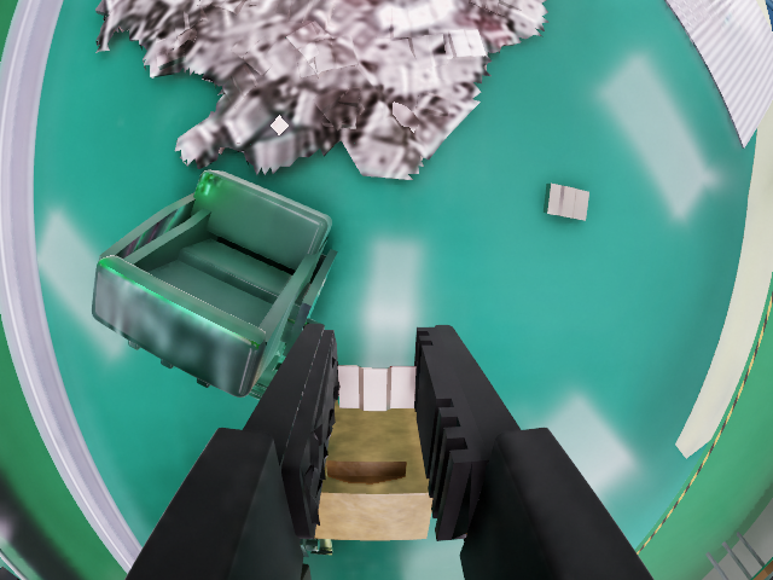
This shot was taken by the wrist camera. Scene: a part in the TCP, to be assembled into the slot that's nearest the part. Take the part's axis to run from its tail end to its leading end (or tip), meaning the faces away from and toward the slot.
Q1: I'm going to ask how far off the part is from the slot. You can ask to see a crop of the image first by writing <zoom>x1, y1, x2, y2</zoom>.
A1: <zoom>250, 280, 550, 580</zoom>
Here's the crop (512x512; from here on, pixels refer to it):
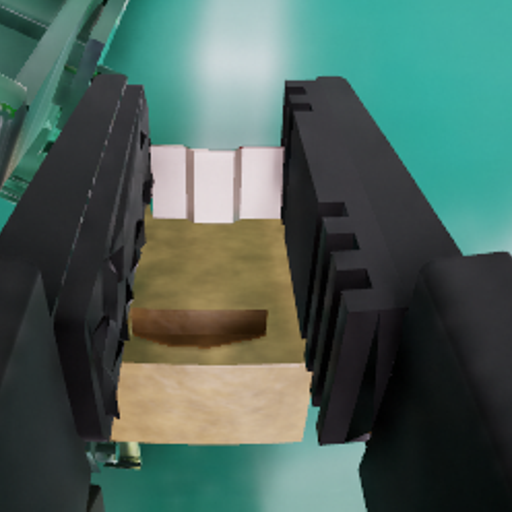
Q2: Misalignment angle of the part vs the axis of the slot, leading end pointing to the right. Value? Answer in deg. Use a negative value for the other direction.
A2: 0
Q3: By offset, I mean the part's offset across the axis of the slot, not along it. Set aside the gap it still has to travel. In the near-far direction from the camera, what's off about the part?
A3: It's too near the camera.
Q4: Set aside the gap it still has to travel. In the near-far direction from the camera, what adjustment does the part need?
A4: Move it farther from the camera.
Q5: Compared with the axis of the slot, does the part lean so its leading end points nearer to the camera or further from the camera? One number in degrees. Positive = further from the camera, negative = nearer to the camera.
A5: 0
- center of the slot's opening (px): (198, 328)
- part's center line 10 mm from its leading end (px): (220, 146)
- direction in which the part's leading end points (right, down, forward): [-0.02, 0.96, 0.28]
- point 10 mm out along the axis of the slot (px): (197, 283)
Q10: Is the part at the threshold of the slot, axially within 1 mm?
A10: no
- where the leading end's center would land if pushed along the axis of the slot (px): (217, 364)
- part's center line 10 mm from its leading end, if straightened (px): (220, 146)
